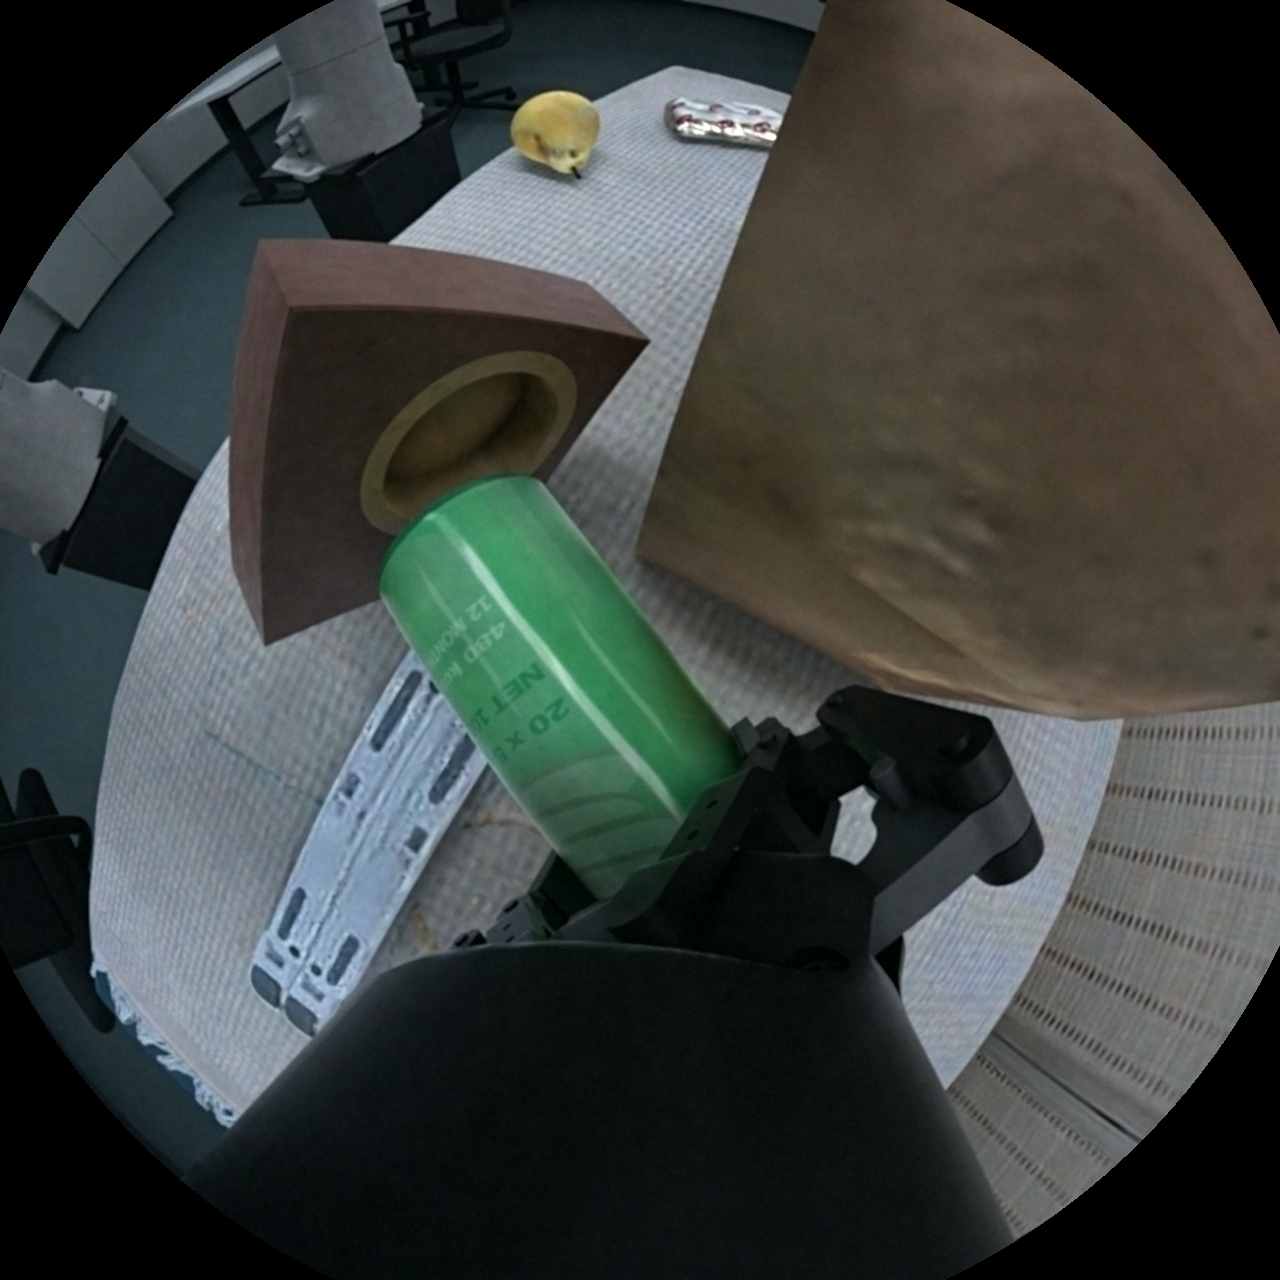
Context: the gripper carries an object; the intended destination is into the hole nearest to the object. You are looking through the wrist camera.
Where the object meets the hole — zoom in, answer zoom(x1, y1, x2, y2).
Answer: zoom(100, 390, 750, 1040)
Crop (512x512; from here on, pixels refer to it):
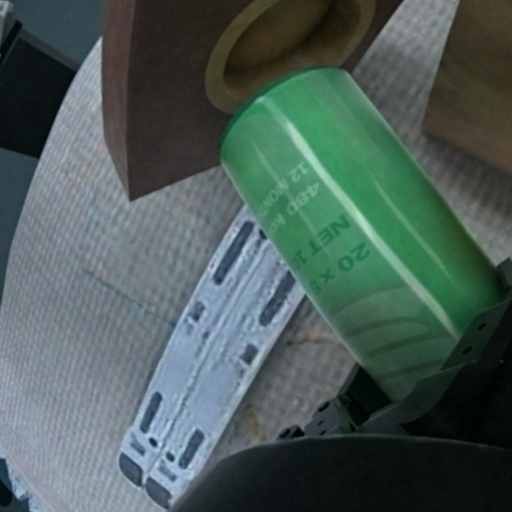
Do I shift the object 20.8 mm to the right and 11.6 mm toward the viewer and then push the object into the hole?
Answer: Yes. It's already straight, so go ahead.
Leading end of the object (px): (284,117)
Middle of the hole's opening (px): (294,49)
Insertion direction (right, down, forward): [-0.60, -0.79, 0.06]
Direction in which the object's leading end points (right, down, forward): [-0.60, -0.80, 0.06]
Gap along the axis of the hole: 18.9 mm
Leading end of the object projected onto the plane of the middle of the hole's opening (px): (264,87)
